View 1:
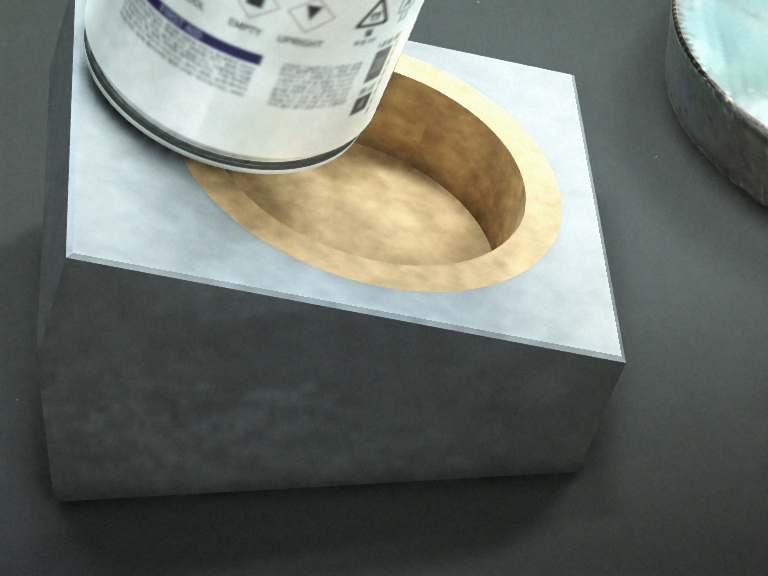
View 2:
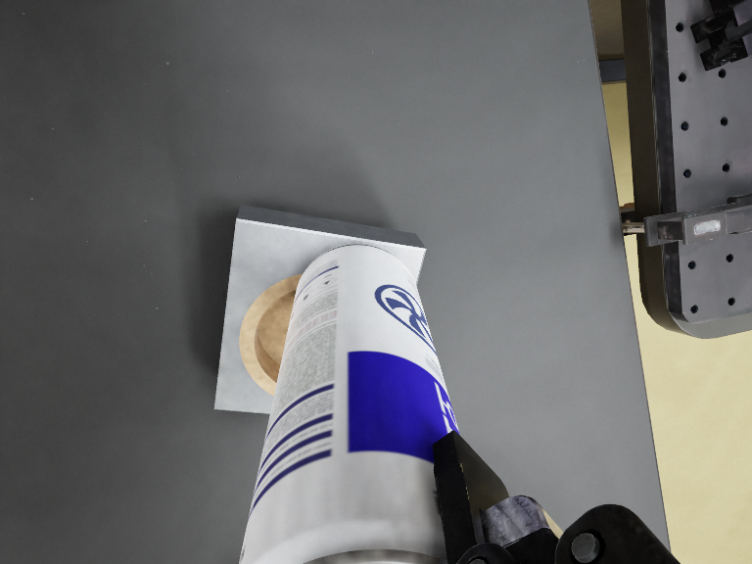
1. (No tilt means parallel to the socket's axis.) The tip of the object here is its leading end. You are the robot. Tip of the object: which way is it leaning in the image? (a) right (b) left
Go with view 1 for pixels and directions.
b
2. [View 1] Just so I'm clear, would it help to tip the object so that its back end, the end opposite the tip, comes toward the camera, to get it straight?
No
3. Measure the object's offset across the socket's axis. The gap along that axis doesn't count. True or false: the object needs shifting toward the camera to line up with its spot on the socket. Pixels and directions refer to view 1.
True
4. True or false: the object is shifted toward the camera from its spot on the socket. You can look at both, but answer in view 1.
False
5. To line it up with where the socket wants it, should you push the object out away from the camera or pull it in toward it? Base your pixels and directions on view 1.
Pull in
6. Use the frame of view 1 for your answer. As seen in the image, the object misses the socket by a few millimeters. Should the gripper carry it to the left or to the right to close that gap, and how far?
To the right, 32.2 mm
